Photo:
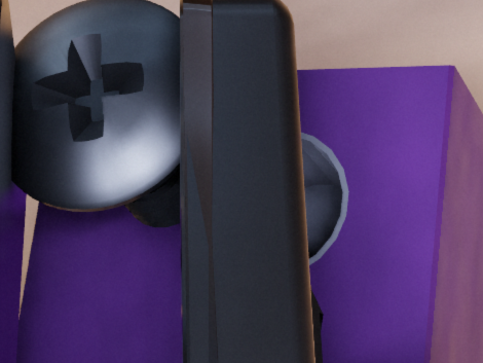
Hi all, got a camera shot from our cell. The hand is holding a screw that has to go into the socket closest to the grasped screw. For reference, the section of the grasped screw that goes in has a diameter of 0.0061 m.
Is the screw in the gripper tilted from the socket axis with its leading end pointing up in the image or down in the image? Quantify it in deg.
Down, 2°
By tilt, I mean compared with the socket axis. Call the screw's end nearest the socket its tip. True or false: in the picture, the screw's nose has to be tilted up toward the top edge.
True
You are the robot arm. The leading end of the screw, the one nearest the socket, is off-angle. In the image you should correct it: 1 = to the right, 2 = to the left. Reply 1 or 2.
1
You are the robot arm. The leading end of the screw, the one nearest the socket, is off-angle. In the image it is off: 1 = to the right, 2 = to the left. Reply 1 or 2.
2
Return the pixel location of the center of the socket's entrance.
x=271, y=203
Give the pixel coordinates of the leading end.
x=170, y=193
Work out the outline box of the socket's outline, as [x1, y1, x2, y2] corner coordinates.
[202, 135, 342, 273]
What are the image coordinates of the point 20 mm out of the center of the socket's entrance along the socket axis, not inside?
x=166, y=100
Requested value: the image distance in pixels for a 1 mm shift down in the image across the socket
12.8
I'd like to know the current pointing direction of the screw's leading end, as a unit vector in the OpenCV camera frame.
[0.31, 0.40, 0.86]
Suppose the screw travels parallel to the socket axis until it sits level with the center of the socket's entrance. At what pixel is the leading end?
x=190, y=210
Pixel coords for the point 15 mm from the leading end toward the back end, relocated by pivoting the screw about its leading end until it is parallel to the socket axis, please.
x=81, y=117
